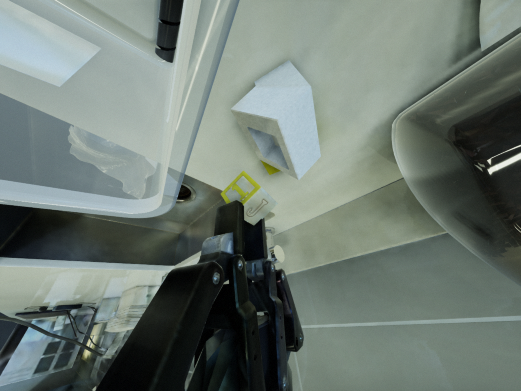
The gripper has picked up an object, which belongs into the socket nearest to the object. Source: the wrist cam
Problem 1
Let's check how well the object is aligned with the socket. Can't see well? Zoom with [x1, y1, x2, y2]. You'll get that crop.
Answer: [190, 100, 320, 230]
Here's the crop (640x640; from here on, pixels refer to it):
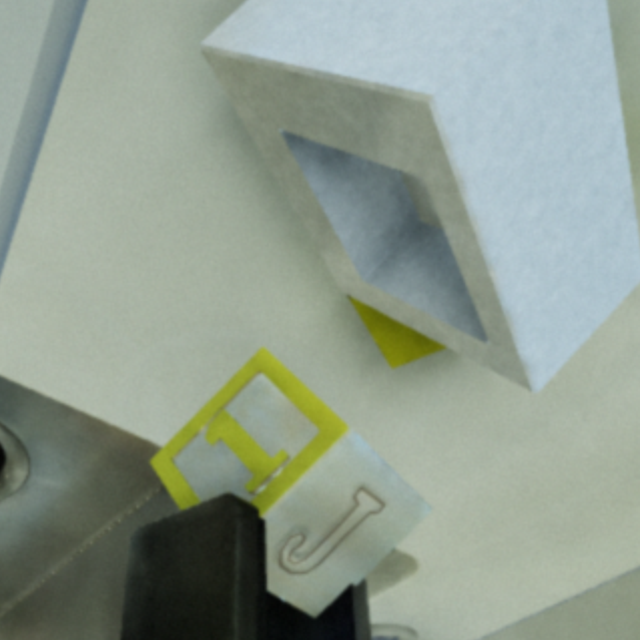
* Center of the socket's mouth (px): (386, 239)
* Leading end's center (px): (349, 428)
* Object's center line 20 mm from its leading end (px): (272, 509)
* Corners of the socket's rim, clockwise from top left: (278, 129), (422, 175), (490, 345), (362, 281)
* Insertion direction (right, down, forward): [0.68, -0.72, 0.12]
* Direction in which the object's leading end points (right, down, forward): [0.69, -0.72, -0.03]
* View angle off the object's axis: 89°
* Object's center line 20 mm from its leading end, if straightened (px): (271, 510)
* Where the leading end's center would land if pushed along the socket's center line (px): (445, 328)

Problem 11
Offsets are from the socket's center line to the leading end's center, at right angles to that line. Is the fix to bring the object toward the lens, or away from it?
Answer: Toward the lens, 9.9 mm.

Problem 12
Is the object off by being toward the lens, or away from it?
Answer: Away from the lens, 9.9 mm.

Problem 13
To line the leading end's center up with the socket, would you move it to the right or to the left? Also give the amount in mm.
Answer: Left, 18.0 mm

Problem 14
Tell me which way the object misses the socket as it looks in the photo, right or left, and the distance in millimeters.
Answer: Right, 18.0 millimeters

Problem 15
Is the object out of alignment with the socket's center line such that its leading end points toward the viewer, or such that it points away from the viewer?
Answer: Toward

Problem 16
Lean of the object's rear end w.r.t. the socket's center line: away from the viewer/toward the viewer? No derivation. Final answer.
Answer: Away

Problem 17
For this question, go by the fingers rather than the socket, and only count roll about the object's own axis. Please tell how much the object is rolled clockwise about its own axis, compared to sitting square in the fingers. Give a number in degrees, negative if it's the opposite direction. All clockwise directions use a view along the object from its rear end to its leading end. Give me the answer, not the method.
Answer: -3
